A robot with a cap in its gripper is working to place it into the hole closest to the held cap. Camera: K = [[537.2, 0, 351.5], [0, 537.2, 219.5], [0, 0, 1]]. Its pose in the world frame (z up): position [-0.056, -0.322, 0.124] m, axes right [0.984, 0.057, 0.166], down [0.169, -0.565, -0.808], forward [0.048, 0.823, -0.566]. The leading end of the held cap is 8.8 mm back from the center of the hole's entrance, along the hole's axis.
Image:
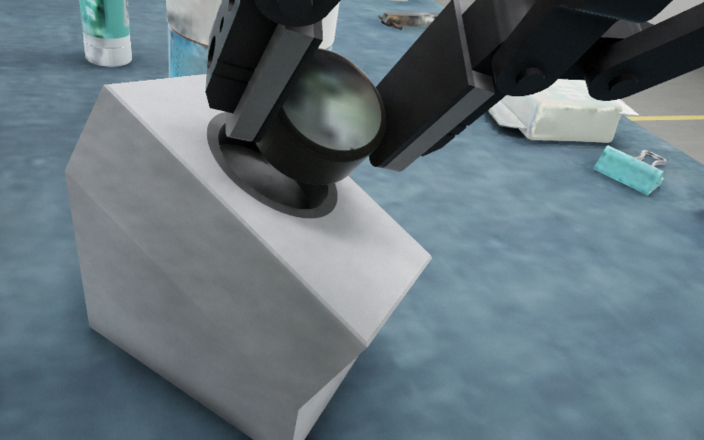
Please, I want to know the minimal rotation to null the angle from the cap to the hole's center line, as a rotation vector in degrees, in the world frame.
[-23, 1, 11]

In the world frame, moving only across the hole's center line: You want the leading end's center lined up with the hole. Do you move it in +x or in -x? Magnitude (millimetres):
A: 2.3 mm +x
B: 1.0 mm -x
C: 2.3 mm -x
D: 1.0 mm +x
C

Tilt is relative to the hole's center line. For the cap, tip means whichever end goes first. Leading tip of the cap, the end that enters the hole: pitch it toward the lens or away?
Toward the lens

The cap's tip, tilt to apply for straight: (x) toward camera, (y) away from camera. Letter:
x

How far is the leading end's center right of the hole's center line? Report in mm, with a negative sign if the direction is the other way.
1.7

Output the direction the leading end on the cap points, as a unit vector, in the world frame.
[-0.37, 0.44, -0.82]

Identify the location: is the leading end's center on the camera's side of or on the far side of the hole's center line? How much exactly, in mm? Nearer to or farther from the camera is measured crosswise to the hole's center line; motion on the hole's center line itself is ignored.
6.1 mm to the far side

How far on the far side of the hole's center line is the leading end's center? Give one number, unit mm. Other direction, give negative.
6.1

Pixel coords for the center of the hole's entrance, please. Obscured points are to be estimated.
(276, 162)

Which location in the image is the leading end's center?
(307, 132)

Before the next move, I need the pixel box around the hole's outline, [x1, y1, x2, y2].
[218, 119, 328, 209]

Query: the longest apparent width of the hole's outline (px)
127

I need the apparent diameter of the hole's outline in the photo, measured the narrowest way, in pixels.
63

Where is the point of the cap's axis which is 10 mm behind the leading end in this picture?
(324, 111)

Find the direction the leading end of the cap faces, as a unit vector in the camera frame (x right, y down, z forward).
[-0.48, 0.35, 0.81]

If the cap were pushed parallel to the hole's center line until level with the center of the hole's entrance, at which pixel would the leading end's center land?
(288, 157)

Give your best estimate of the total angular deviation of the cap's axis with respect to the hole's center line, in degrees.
26
